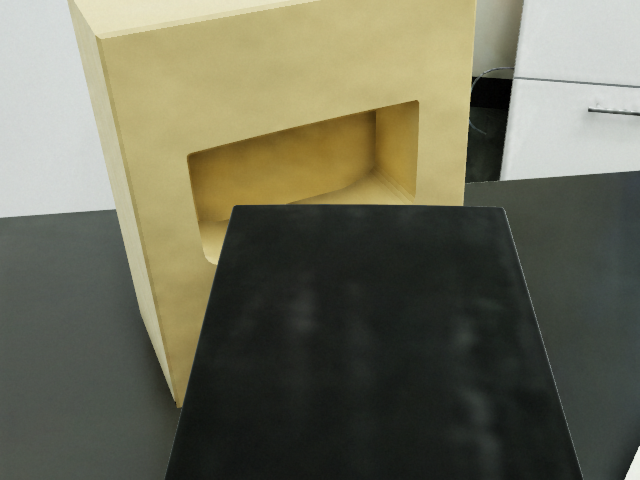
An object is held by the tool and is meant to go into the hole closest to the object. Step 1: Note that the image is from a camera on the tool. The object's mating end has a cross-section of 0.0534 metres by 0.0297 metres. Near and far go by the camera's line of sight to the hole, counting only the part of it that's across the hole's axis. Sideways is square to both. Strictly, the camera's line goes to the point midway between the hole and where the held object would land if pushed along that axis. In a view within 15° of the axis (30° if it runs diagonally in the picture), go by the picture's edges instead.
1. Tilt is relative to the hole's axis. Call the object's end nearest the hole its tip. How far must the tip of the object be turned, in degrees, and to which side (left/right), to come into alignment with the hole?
23 degrees, left
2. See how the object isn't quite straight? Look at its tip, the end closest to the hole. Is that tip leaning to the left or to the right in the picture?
Right
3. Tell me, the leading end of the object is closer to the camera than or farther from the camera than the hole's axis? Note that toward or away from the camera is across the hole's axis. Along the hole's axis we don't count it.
Farther
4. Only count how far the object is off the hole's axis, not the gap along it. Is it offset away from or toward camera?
Away
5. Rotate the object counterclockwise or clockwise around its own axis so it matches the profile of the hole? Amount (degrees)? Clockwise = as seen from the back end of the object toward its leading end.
1 degree counterclockwise
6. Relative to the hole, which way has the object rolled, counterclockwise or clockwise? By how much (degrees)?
1 degree clockwise
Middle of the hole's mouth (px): [312, 187]
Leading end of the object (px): [366, 262]
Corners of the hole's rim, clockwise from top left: [185, 152], [419, 97], [416, 216], [206, 277]
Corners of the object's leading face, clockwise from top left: [232, 201], [504, 202], [489, 319], [244, 316]
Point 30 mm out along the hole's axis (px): [371, 252]
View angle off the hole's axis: 36 degrees
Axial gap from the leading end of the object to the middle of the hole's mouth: 27.7 mm
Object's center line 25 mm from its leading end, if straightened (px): [428, 333]
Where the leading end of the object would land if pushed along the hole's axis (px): [313, 202]
